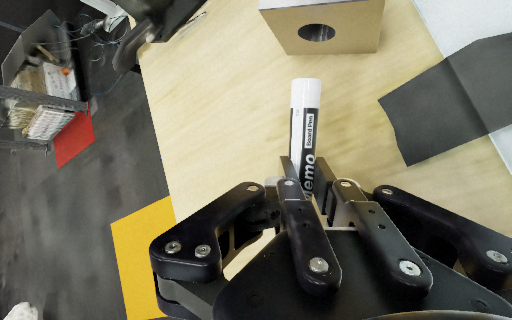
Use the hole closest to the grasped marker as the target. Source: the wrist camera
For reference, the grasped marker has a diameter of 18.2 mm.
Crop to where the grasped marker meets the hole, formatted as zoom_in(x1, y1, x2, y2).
zoom_in(200, 0, 460, 260)
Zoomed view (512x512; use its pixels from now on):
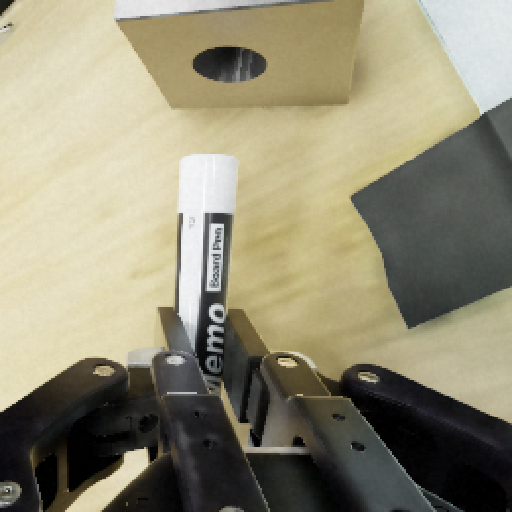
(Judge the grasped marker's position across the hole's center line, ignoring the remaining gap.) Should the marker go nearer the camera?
Yes
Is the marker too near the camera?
No
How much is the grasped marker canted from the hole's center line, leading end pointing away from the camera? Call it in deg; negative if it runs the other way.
-6
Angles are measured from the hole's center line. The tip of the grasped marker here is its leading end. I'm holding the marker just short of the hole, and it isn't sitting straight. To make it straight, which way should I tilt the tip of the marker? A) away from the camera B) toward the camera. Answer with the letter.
A
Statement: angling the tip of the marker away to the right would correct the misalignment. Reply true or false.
true
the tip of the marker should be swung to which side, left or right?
right
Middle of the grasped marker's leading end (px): (209, 158)
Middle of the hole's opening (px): (229, 65)
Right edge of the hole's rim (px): (266, 67)
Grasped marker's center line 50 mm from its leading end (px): (200, 316)
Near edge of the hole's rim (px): (231, 46)
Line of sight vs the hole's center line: 64°
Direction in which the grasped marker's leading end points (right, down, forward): [0.04, -0.99, -0.13]
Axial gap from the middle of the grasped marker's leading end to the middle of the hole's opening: 28.1 mm
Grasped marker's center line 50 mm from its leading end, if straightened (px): (188, 316)
